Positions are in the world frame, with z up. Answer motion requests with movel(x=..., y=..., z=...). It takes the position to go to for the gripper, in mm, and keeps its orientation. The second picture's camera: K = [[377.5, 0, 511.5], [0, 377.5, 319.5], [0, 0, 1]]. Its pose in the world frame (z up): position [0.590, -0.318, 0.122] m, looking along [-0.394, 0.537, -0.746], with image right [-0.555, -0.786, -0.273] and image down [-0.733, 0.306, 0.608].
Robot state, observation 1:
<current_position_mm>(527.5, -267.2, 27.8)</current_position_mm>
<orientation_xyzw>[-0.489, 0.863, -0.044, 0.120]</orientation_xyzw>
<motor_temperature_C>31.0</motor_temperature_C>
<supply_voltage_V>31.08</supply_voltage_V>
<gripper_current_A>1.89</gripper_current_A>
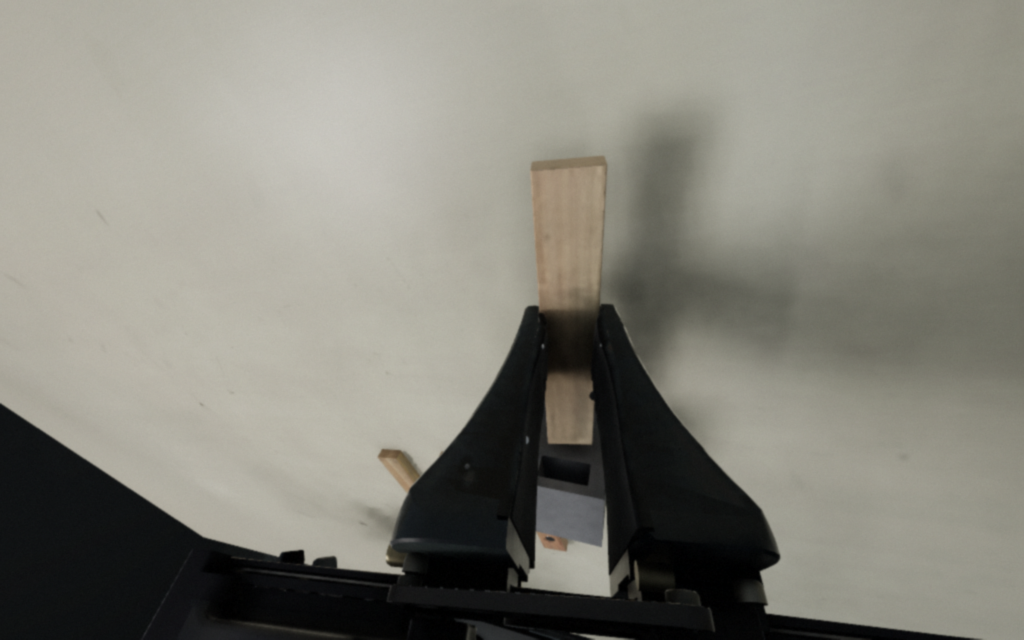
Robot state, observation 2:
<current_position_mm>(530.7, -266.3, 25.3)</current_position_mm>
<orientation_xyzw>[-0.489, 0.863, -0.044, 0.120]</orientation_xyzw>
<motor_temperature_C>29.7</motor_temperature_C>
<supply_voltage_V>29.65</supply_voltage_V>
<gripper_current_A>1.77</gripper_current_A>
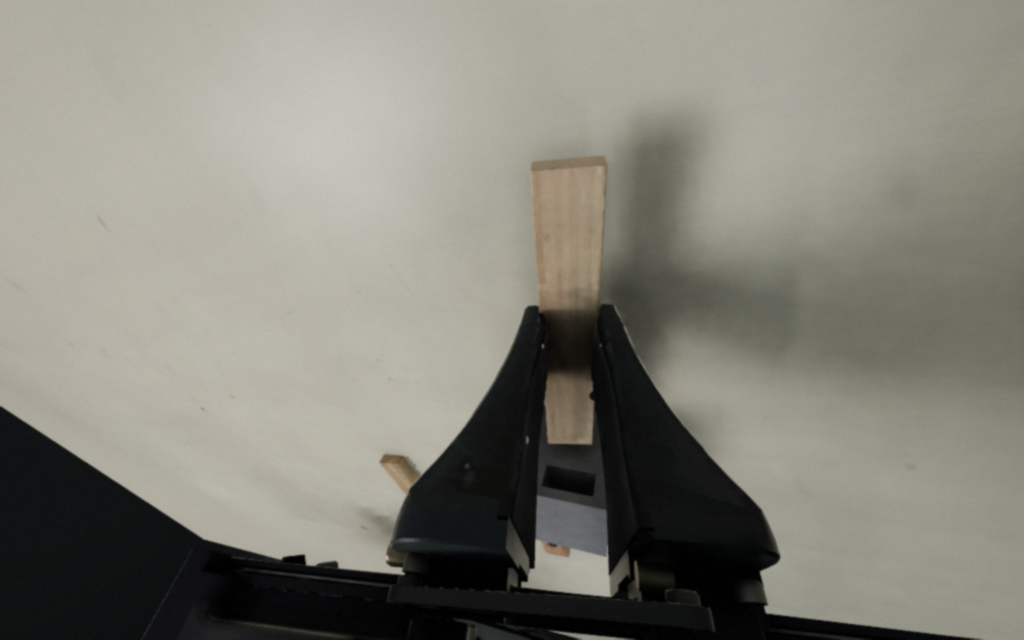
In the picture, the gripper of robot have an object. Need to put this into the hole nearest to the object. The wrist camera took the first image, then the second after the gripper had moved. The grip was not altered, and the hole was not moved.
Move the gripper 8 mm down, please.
movel(x=530.7, y=-266.3, z=17.3)
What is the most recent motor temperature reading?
29.7 C
